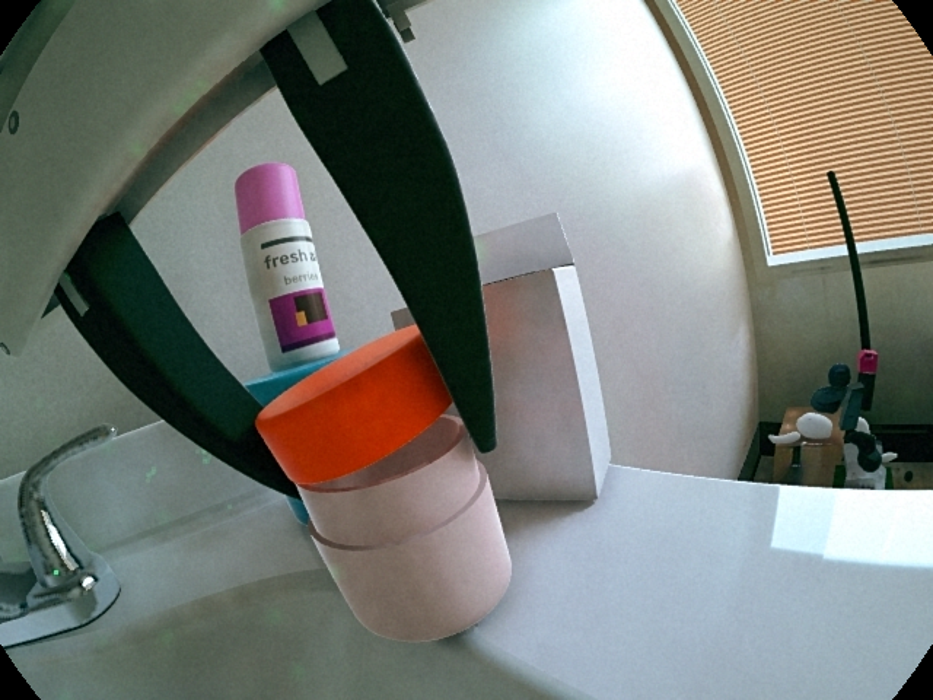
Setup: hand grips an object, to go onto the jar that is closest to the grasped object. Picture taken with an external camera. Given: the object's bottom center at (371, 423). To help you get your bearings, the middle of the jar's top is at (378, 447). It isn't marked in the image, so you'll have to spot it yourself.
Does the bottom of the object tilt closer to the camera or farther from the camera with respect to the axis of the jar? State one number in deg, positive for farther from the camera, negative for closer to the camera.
+2
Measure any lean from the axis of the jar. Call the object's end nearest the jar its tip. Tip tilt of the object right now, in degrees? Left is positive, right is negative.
-12°
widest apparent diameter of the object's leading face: 198 px
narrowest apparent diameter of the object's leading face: 58 px
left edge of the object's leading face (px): (288, 469)
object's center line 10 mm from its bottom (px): (354, 392)
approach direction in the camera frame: [0.25, 0.96, 0.13]
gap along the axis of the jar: 7.0 mm
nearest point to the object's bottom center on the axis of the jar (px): (370, 424)
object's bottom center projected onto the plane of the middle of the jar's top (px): (379, 446)
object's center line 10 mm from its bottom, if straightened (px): (360, 389)
